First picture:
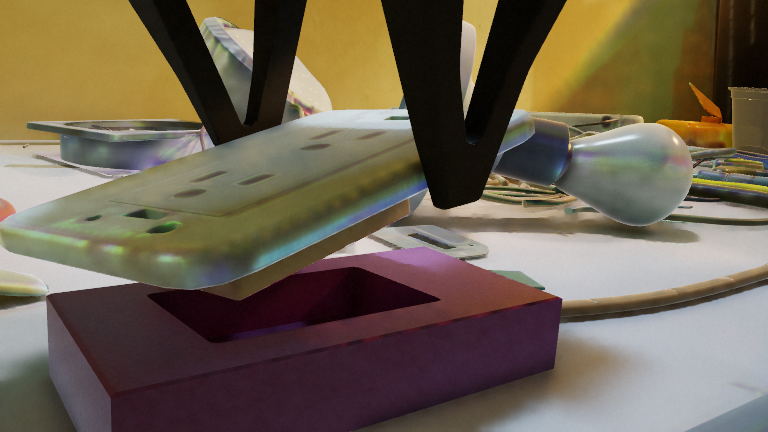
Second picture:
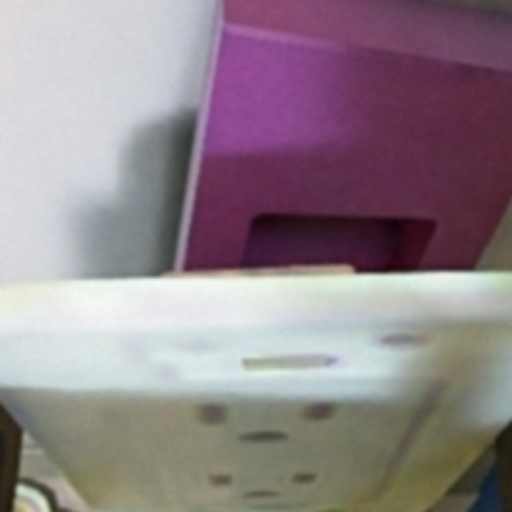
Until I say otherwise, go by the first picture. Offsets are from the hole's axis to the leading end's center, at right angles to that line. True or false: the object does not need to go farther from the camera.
True
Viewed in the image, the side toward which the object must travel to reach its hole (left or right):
Right
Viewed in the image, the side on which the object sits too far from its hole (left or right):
Left
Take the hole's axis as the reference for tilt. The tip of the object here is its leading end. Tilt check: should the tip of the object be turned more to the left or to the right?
left
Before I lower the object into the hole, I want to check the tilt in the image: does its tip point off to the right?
Yes
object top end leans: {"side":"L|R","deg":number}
{"side":"L","deg":13}
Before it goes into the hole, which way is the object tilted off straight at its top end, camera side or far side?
Camera side
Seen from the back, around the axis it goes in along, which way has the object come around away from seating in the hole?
Counterclockwise
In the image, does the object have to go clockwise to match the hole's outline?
Yes.
